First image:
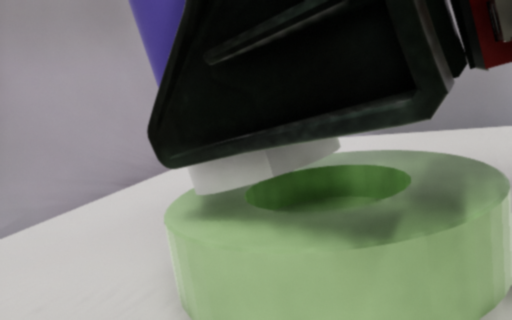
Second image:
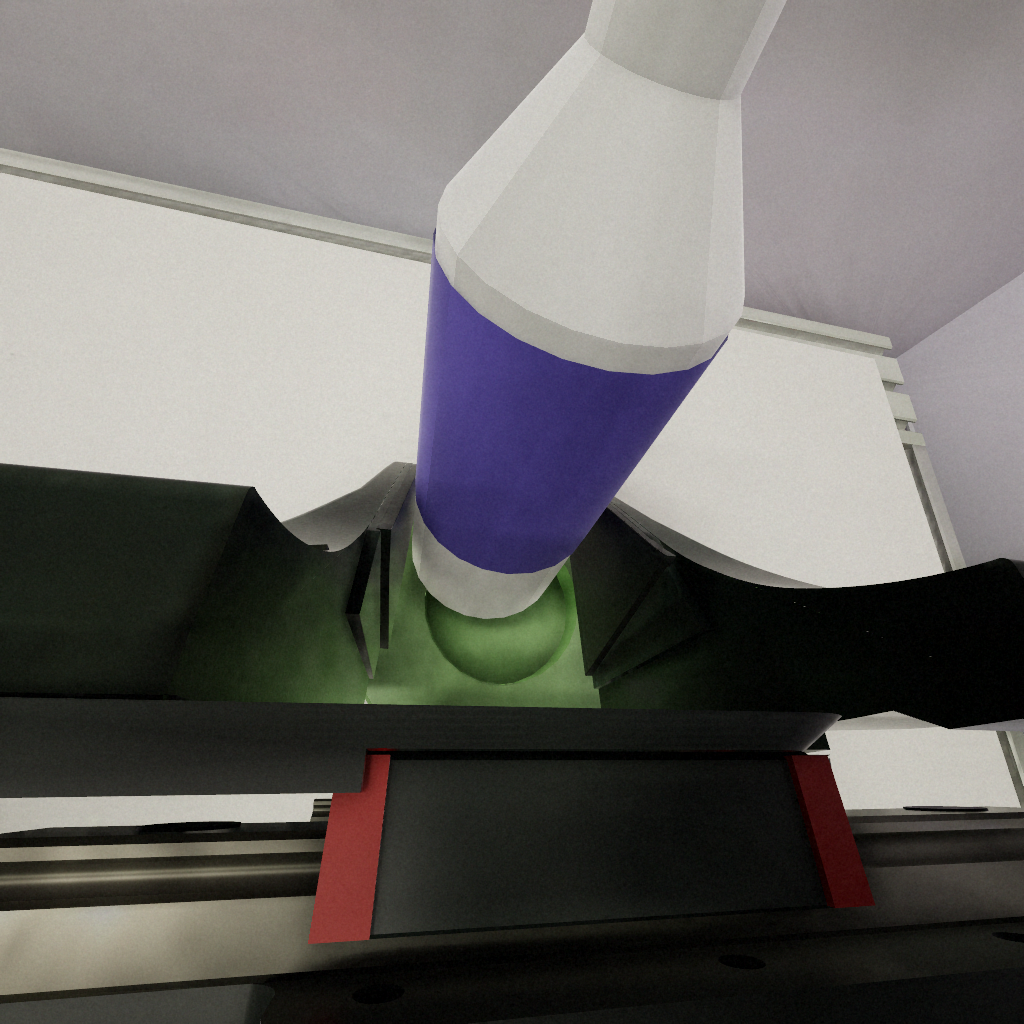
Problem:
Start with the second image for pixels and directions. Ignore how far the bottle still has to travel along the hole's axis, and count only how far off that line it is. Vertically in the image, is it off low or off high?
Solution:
High
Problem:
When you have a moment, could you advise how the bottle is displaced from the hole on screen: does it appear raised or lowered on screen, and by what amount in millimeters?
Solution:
Raised, 16.4 mm
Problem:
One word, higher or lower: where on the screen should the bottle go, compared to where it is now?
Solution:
lower
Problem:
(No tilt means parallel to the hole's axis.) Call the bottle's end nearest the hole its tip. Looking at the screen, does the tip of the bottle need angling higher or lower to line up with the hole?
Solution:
Higher
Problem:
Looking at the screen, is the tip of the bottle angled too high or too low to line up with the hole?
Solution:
Too low
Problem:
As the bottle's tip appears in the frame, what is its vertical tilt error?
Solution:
Tip tilted down
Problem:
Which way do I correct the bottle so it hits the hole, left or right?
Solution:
right
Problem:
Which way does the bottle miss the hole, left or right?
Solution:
left
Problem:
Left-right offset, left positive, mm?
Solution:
8.0 mm
